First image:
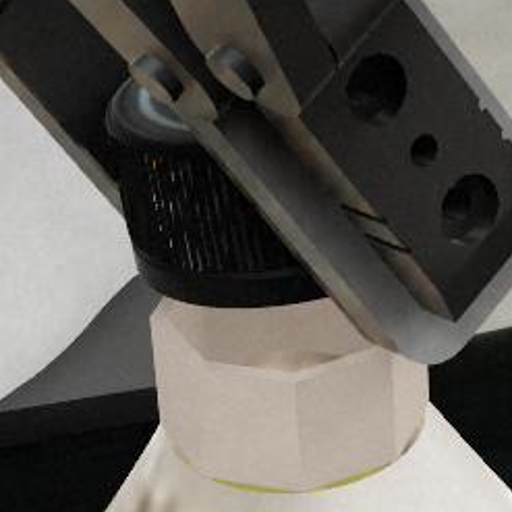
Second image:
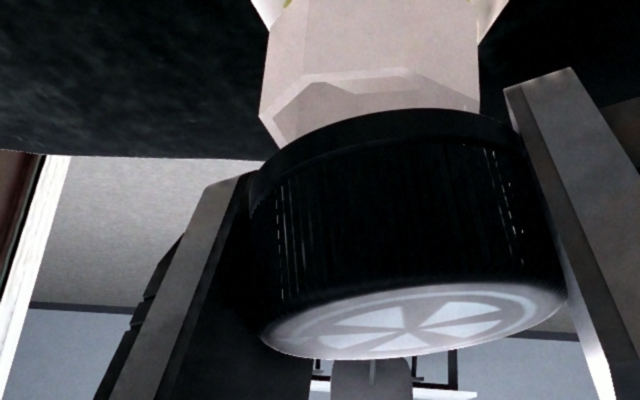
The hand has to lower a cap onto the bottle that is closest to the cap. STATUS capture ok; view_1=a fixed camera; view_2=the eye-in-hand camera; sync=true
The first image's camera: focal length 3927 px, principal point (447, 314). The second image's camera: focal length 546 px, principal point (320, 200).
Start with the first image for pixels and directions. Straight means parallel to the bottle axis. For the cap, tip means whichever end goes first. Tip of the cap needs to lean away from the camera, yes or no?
Yes

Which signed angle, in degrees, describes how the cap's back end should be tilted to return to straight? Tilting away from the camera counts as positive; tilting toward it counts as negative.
-8°

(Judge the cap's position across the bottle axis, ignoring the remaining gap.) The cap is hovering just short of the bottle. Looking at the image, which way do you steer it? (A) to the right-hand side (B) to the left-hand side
B

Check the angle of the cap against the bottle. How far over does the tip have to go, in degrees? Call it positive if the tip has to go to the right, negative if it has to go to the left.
-7°

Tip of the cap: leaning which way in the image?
Right

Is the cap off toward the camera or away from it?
away
